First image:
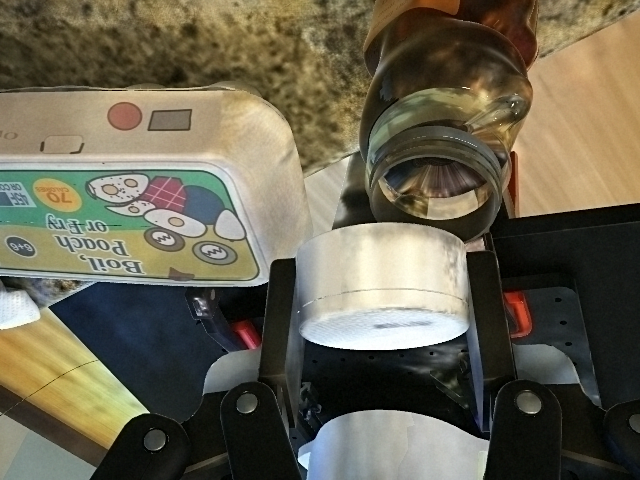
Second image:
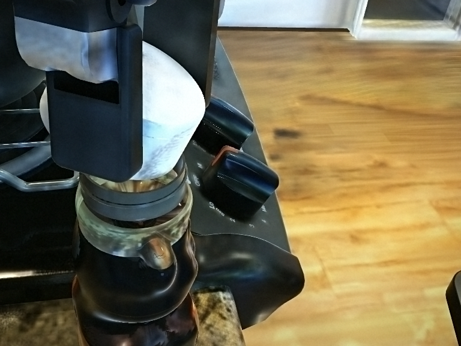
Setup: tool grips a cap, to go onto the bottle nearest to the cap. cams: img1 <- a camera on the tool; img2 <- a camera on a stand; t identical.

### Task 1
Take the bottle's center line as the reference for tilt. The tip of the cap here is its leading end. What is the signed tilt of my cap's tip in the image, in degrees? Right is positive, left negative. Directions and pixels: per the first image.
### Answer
-11°
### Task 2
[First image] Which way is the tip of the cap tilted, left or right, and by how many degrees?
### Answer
Left, 11 degrees
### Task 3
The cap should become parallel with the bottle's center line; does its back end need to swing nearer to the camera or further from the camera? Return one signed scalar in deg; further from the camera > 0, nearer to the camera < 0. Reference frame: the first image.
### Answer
-22
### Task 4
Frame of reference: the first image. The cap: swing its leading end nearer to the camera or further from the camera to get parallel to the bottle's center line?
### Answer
further
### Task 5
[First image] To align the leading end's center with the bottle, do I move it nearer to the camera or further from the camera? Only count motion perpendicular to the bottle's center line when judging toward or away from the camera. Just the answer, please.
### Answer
nearer
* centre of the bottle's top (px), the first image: [432, 204]
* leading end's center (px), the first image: [379, 255]
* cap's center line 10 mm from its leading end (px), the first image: [381, 294]
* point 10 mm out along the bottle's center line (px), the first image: [429, 231]
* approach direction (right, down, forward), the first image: [0.19, -0.72, 0.67]
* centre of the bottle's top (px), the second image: [133, 160]
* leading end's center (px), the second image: [113, 127]
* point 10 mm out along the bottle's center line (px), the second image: [133, 134]
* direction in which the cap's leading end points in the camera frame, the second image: [-0.50, 0.68, 0.54]
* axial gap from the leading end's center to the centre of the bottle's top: 19.2 mm
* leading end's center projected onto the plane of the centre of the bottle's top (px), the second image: [115, 179]
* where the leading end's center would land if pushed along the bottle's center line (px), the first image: [389, 201]
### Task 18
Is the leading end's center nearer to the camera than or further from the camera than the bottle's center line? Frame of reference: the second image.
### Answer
nearer
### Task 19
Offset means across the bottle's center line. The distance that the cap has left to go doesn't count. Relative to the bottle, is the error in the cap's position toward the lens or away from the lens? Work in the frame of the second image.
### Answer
Toward the lens
